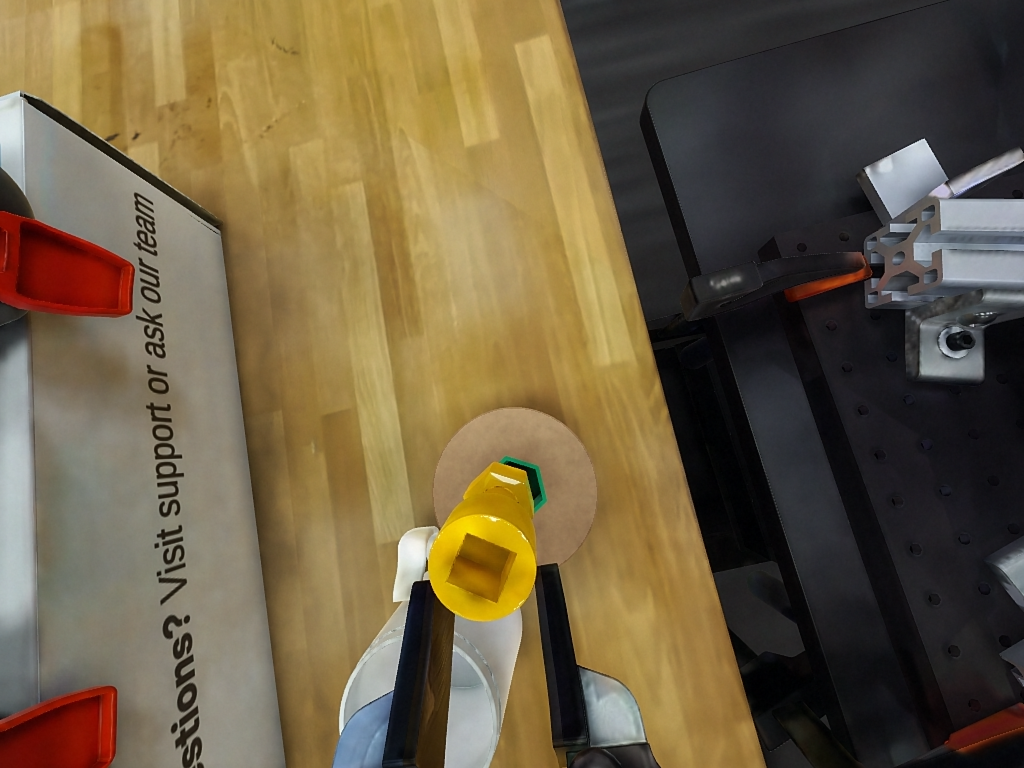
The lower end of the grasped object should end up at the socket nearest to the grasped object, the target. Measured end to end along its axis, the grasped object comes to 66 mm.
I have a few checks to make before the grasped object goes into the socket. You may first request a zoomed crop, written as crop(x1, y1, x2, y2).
crop(350, 390, 570, 610)
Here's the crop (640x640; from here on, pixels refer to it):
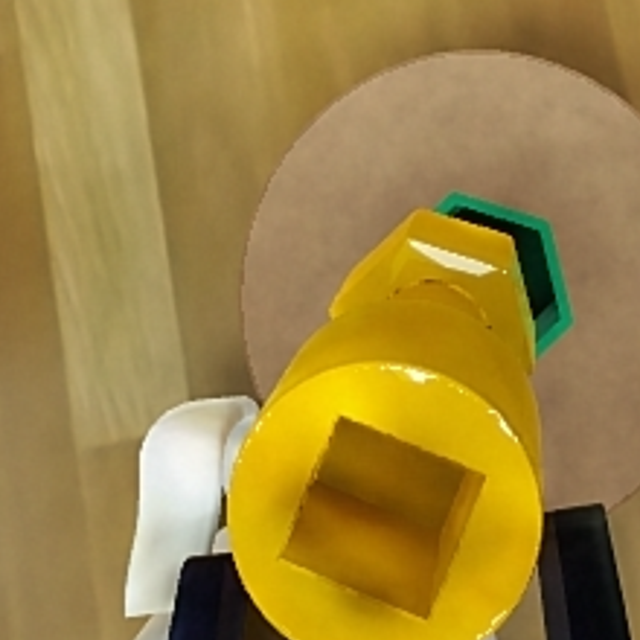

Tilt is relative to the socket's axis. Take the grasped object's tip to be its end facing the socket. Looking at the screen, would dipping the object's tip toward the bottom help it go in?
Yes

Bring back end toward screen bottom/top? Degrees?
Toward screen top, 10°

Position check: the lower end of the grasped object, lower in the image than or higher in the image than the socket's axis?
higher

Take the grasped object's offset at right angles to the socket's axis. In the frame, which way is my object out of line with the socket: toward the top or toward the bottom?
top

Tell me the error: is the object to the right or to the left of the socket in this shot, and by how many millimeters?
To the left, 3.0 millimeters

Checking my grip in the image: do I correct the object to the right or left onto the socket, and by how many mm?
Right, 3.0 mm

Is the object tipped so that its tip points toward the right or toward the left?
Its tip points toward the left.

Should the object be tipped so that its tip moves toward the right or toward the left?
Its tip should move toward the right.

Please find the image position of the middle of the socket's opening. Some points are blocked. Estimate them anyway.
[475, 292]

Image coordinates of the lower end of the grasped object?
[442, 300]

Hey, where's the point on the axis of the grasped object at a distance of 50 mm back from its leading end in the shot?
[404, 444]

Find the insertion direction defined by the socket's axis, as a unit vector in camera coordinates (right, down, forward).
[0.08, 0.15, 0.98]

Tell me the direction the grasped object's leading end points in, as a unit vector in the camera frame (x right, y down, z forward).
[0.05, -0.01, 1.00]

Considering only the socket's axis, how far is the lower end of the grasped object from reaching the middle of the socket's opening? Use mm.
Unclear from nearly end-on: roughly 18 to 39 mm. A look from the side would settle it.

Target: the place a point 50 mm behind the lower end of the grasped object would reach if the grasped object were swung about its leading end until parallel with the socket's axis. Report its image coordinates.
[389, 361]

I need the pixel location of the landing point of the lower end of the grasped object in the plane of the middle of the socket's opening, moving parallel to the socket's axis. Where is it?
[458, 281]
